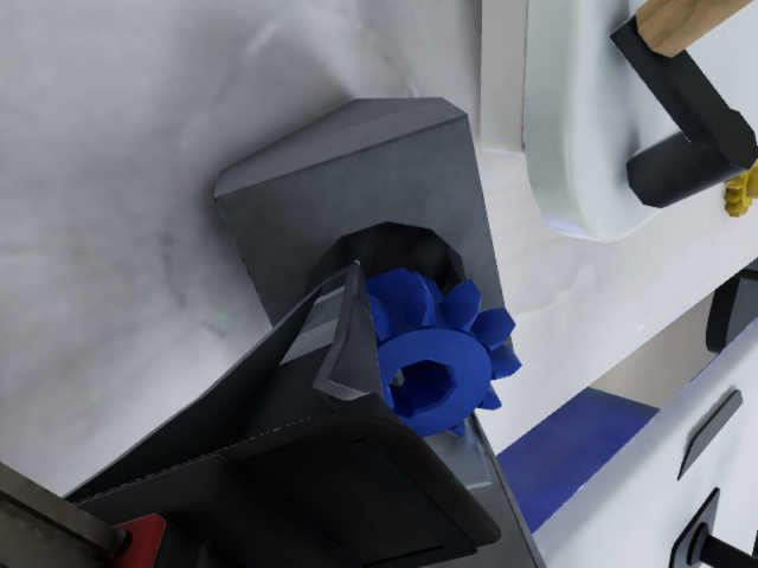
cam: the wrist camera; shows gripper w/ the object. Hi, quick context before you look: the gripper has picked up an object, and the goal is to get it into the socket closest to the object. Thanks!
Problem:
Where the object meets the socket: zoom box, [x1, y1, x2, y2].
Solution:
[300, 170, 620, 490]
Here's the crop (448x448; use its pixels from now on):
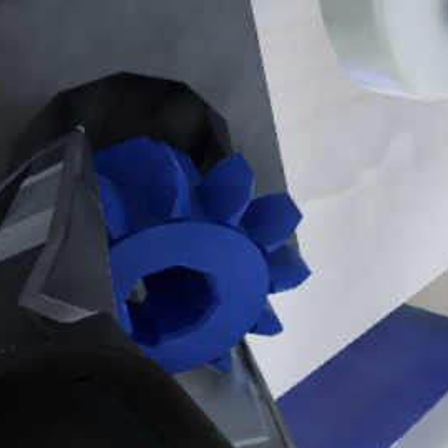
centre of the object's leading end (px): (130, 197)
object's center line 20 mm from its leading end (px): (156, 264)
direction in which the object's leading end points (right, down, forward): [-0.20, -0.54, 0.82]
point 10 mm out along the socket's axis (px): (132, 210)
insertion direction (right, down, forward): [-0.18, -0.46, 0.87]
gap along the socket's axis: 2.0 mm
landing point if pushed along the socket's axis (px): (128, 192)
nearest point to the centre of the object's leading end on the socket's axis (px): (124, 188)
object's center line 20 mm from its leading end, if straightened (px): (153, 256)
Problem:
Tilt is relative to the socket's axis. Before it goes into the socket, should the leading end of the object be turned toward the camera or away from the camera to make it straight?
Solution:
away
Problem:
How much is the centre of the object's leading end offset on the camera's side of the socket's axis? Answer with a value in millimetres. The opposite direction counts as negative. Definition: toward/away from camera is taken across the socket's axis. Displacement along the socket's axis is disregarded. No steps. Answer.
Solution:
-2.5
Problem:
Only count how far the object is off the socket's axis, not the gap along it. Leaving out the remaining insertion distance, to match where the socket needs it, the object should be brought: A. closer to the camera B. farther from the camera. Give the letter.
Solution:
A
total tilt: 5 degrees
